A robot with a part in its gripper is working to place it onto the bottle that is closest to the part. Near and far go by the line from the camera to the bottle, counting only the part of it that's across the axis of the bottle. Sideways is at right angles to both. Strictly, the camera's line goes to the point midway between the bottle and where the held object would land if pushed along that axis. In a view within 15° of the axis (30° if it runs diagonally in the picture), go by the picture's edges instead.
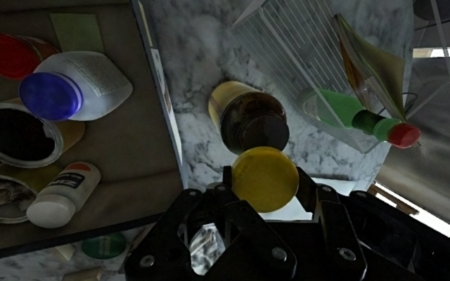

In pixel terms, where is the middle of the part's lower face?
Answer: [261, 176]
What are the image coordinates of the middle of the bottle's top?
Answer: [266, 139]
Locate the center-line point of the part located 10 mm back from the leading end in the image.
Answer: [263, 182]
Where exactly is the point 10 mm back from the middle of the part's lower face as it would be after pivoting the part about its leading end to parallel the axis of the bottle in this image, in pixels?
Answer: [266, 183]
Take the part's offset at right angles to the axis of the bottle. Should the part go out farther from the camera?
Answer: No
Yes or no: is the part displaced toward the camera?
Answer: No
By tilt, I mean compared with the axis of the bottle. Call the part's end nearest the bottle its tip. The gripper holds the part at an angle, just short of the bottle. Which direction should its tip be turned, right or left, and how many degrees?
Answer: Left, 5 degrees
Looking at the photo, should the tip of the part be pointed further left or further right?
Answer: It should be pointed further left.
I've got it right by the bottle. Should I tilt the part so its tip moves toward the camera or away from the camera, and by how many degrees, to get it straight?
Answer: Tip toward the camera, 15°
